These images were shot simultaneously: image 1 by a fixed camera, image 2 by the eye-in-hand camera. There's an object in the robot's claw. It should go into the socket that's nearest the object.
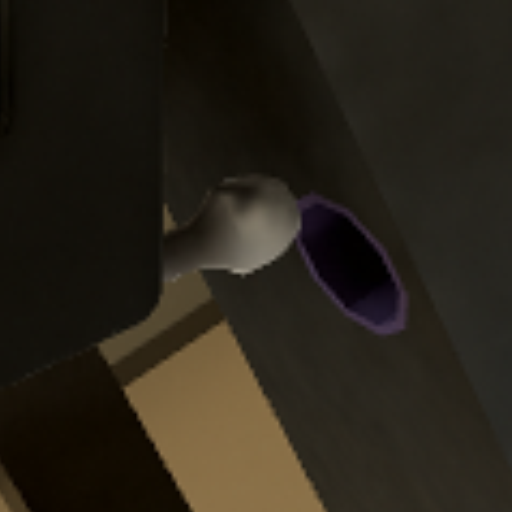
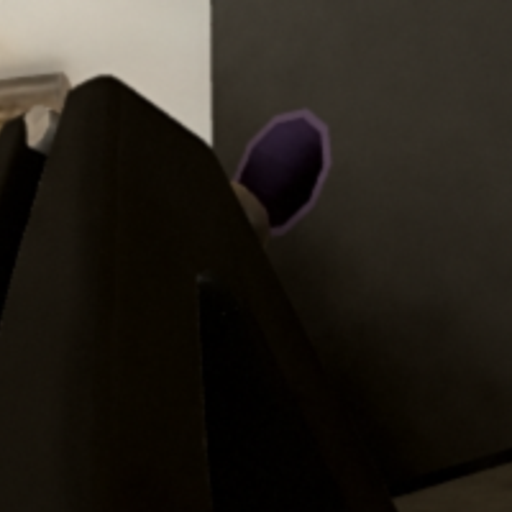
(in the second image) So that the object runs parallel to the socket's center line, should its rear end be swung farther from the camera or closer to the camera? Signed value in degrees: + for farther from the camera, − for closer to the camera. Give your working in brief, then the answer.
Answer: If it were straight, the object would be seen about 52° from end-on
It's seen about 40° from end-on
Its rear end leans 52 - 40 = 12° closer to the camera, so its leading end points farther from the camera
Answer: +12

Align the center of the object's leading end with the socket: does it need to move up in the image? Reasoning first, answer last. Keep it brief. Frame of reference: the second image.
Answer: Leading end at (251, 235), socket at (279, 172)
Gap along the axis ≈ 2.7 mm
Pushed straight in, it lands at (274, 246)
Its miss has a component of 67.8 px down in the image
Scale that way ≈ 11.62 px/mm
Offset = 67.8 / 11.62 = 5.8 mm
Answer: Yes

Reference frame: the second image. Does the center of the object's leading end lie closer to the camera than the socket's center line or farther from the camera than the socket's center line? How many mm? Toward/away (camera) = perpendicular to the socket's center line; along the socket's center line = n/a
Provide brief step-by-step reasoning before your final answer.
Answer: The second image: leading end at (251, 235), socket at (279, 172)
The first image: leading end at (287, 204), socket at (347, 265)
Let g be the gap along the axis, d the offset away from the second image's camera, and s the offset downward in the second image
s ≈ 5.8 mm
In the second image it looks -0.3 mm out along the axis: 0.79 g + 0.61 d - 0.02 s = -0.3
In the first image it looks -5.9 mm across the axis (down is positive): 0.9 d - 0.43 s = -5.9
Solving: g = 2.7 mm, d = -3.8 mm
Answer: Closer, 3.8 mm
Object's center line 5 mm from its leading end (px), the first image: (224, 232)
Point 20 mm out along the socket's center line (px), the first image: (132, 425)
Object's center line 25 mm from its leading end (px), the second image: (44, 134)
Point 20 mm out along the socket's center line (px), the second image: (103, 78)
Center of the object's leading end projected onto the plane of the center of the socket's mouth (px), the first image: (315, 184)
